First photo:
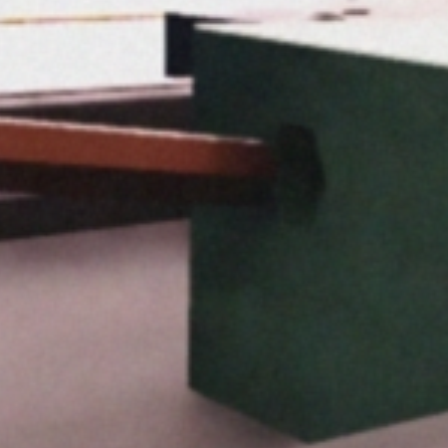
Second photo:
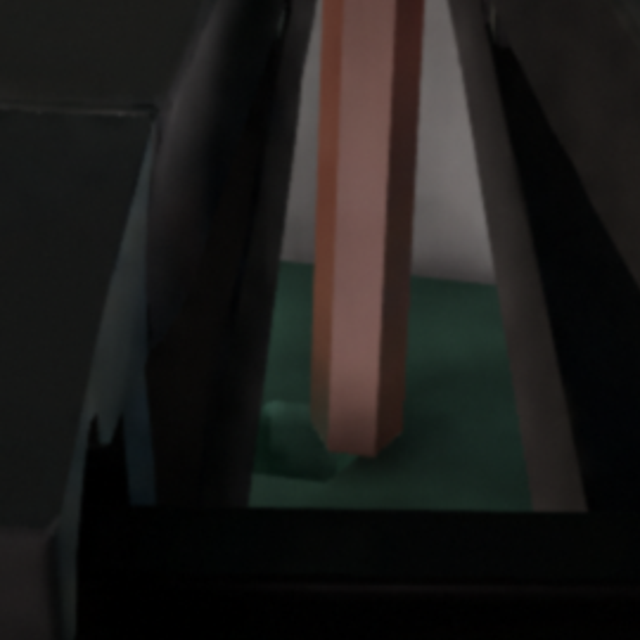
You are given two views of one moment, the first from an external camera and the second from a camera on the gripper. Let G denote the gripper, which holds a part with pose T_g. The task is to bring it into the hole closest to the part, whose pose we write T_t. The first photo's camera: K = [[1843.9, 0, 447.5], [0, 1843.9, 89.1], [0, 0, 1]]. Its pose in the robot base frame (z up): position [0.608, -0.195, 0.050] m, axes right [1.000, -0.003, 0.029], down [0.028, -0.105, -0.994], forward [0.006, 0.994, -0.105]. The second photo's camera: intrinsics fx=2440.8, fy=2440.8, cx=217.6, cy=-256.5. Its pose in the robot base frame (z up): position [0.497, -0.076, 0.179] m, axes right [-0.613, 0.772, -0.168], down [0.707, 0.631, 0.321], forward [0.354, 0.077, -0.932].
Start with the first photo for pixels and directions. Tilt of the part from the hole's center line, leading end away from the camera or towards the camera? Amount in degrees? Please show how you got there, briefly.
If it were straight, the part would be seen about 59° from end-on
It's seen about 58° from end-on
Its back end leans 59 - 58 = 1° towards the camera, so its leading end points away from the camera
Final answer: Away, 1°
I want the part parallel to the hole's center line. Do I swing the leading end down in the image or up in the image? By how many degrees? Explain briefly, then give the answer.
Leading end at [259, 173]
20 mm back along its center line: [66, 159]
If it were straight, that would be at [65, 188]
The difference has a component of 29.0 px up in the image
At about 11.29 px/mm, that's 29.0 / 11.29 = 2.6 mm
Its back end leans asin(2.6 / 20) = 7° that way, so its leading end points down in the image
Final answer: Up, 7°
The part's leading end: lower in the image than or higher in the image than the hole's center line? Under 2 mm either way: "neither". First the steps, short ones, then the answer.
Leading end at [259, 173], hole at [296, 175]
Gap along the axis ≈ 1.4 mm
Pushed straight in, it lands at [271, 172]
Its miss has a component of 4.8 px up in the image
Scale that way ≈ 10.57 px/mm
Offset = 4.8 / 10.57 = 0.5 mm
Final answer: neither
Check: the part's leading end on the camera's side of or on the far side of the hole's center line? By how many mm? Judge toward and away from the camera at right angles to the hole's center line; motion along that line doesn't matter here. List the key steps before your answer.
The first photo: leading end at [259, 173], hole at [296, 175]
The second photo: leading end at [355, 429], hole at [297, 440]
Let g be the gap along the axis, d the offset away from the first photo's camera, and s the offset downward in the first photo
s ≈ -0.5 mm
In the first photo it looks 3.5 mm out along the axis: 0.85 g + 0.53 d = 3.5
In the second photo it looks 4.3 mm across the axis (right is positive): 1.0 d - 0.07 s = 4.3
Solving: g = 1.5 mm, d = 4.3 mm
Final answer: Far side, 4.3 mm
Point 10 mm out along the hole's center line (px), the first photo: [202, 182]
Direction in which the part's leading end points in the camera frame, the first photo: [0.79, 0.09, 0.60]
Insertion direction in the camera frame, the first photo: [0.80, -0.04, 0.60]
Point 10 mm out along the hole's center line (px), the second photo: [303, 325]
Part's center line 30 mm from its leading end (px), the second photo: [371, 98]
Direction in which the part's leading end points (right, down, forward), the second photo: [-0.01, 0.89, 0.45]
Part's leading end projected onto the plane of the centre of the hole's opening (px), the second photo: [354, 445]
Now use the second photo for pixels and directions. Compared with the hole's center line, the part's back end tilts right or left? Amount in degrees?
0°
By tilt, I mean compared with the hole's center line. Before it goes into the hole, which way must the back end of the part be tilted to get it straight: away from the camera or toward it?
The back end must be tilted 7° away from the camera.
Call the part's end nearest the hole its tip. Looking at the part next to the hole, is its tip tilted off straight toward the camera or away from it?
Its tip is tilted off away from the camera.
